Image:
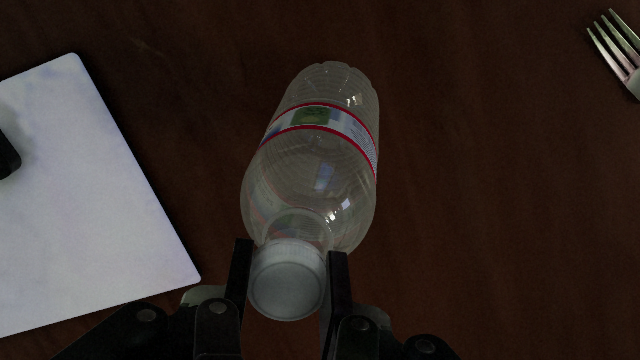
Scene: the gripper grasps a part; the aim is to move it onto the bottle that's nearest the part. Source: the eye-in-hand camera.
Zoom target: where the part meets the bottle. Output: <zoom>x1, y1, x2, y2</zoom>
<zoom>230, 180, 390, 340</zoom>
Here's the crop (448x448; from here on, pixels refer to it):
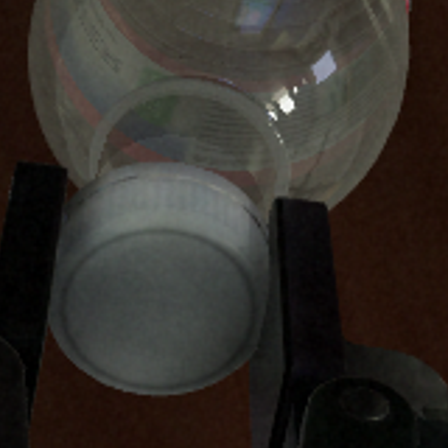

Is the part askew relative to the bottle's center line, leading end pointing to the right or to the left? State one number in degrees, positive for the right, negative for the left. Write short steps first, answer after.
Leading end at (160, 255)
10 mm back along its center line: (159, 302)
If it were straight, that would be at (148, 302)
The difference has a component of 10.1 px to the right
At about 8.12 px/mm, that's 10.1 / 8.12 = 1.2 mm
Its rear end leans asin(1.2 / 10) = 7° that way, so its leading end points to the left
So: -7

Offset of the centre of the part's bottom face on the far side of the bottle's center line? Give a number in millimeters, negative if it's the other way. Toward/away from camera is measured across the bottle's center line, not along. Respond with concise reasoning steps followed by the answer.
Leading end at (160, 255), bottle at (178, 211)
Gap along the axis ≈ 16.8 mm
Pushed straight on, it lands at (179, 186)
Its miss has a component of 24.8 px nearer to the camera
Scale that way ≈ 6.06 px/mm
Offset = 24.8 / 6.06 = 4.1 mm
So: -4.1
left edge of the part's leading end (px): (50, 235)
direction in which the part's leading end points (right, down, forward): [-0.03, -0.43, 0.90]
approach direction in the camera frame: [0.10, -0.43, 0.90]
